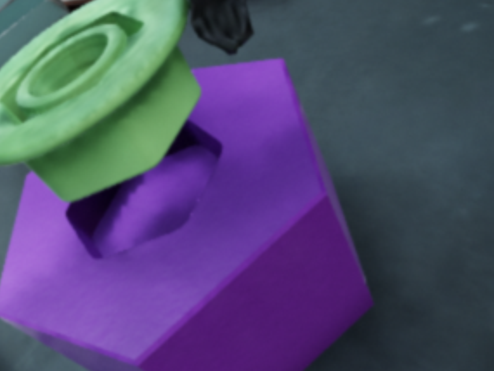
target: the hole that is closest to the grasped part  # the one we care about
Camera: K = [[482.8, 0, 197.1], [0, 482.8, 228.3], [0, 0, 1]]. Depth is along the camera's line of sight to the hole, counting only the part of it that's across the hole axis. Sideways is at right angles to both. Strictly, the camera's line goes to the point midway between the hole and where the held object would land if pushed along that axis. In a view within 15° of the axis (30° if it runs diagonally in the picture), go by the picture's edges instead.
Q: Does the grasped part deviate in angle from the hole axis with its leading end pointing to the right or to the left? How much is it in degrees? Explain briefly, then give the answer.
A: Leading end at (119, 133)
10 mm back along its center line: (78, 78)
If it were straight, that would be at (77, 80)
The difference has a component of 2.3 px to the right
At about 7.55 px/mm, that's 2.3 / 7.55 = 0.3 mm
Its upper end leans asin(0.3 / 10) = 2° that way, so its leading end points to the left
So: Left, 2 degrees
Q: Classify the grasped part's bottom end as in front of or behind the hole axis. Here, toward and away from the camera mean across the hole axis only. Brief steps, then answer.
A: Leading end at (119, 133), hole at (139, 181)
Gap along the axis ≈ 10.3 mm
Pushed straight in, it lands at (155, 178)
Its miss has a component of 7.7 px toward the viewer
Scale that way ≈ 3.66 px/mm
Offset = 7.7 / 3.66 = 2.1 mm
So: In front
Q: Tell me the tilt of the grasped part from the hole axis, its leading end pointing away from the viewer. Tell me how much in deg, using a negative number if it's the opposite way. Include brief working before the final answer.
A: If it were straight, the grasped part would be seen about 60° from end-on
It's seen about 63° from end-on
Its upper end leans 63 - 60 = 3° away from the viewer, so its leading end points toward the viewer
So: -3
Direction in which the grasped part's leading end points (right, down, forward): [0.44, 0.60, 0.66]
